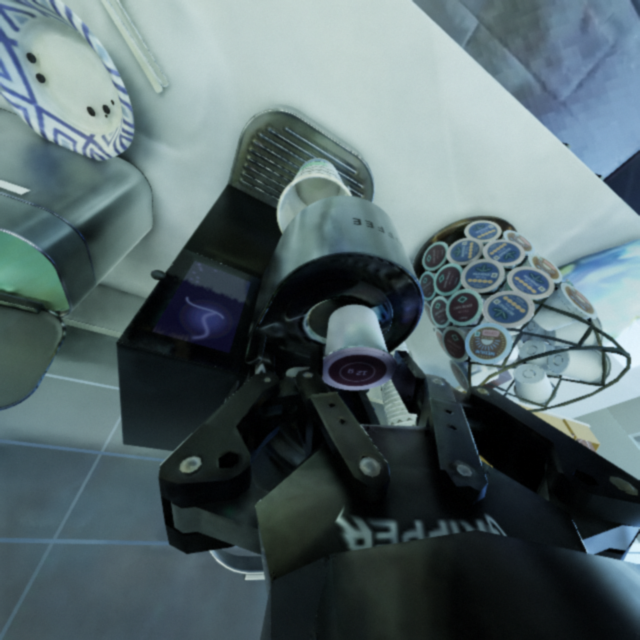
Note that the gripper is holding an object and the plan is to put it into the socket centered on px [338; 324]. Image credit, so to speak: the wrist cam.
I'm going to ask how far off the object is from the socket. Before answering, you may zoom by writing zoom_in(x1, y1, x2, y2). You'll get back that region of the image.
zoom_in(280, 250, 450, 420)
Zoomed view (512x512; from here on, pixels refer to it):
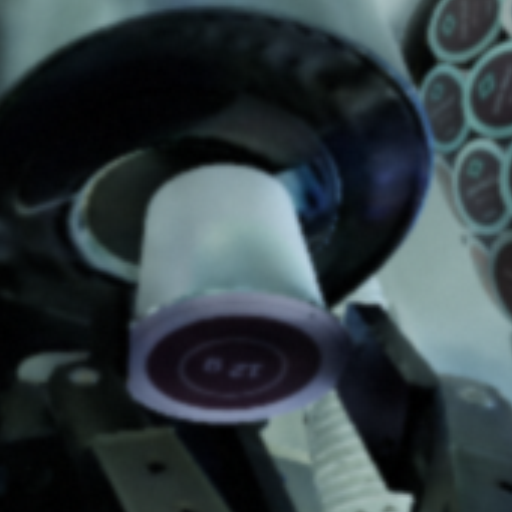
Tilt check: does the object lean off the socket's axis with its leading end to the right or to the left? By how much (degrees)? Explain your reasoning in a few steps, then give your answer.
Leading end at (218, 215)
30 mm back along its center line: (228, 312)
If it were straight, that would be at (230, 312)
The difference has a component of 2.4 px to the left
At about 4.45 px/mm, that's 2.4 / 4.45 = 0.5 mm
Its tail end leans asin(0.5 / 30) = 1° that way, so its leading end points to the right
=> Right, 1°
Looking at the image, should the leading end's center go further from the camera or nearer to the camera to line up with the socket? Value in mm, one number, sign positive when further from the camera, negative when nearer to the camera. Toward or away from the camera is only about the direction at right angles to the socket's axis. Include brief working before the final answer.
Leading end at (218, 215), socket at (176, 223)
Gap along the axis ≈ 4.2 mm
Pushed straight in, it lands at (217, 203)
Its miss has a component of 15.4 px nearer to the camera
Scale that way ≈ 2.61 px/mm
Offset = 15.4 / 2.61 = 5.9 mm
=> 5.9
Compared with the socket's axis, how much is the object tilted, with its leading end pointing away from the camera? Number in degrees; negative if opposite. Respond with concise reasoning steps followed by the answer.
If it were straight, the object would be seen about 47° from end-on
It's seen about 47° from end-on
Its tail end leans 47 - 47 = 0°
=> 0
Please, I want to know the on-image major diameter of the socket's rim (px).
207 px
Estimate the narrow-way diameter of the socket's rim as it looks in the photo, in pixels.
139 px
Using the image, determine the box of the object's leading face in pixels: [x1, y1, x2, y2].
[146, 162, 292, 262]
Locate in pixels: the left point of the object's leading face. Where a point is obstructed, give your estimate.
(146, 221)
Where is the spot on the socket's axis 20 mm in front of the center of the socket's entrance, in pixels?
(180, 282)
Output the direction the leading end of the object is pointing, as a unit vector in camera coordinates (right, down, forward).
[0.02, -0.72, 0.69]
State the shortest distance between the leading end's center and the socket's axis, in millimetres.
12.5 mm
